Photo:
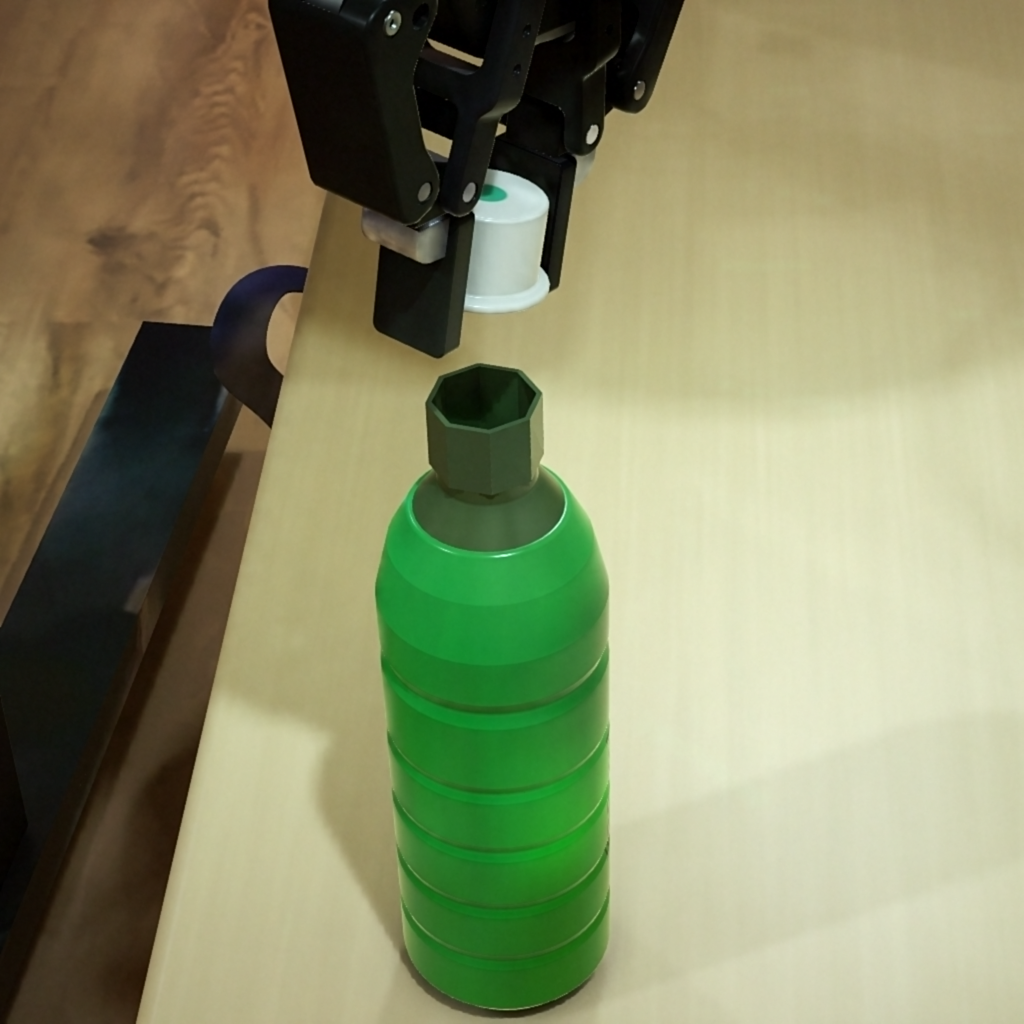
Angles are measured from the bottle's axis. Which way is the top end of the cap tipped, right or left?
It's tipped right.

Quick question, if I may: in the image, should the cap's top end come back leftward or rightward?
It should come back 9.2° leftward.

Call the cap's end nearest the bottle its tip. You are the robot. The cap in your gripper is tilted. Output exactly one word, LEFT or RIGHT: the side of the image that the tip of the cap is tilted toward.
LEFT

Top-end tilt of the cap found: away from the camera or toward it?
The top end is tilted 8.4° away from the camera.

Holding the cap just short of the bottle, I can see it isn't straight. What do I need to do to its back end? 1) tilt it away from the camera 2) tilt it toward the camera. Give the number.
2

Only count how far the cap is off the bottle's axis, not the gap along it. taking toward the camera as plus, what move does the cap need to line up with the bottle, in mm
+2.1 mm

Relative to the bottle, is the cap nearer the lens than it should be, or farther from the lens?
Farther

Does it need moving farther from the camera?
No.

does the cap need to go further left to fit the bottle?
no

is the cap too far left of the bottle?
yes

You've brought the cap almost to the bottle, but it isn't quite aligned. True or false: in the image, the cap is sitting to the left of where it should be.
True
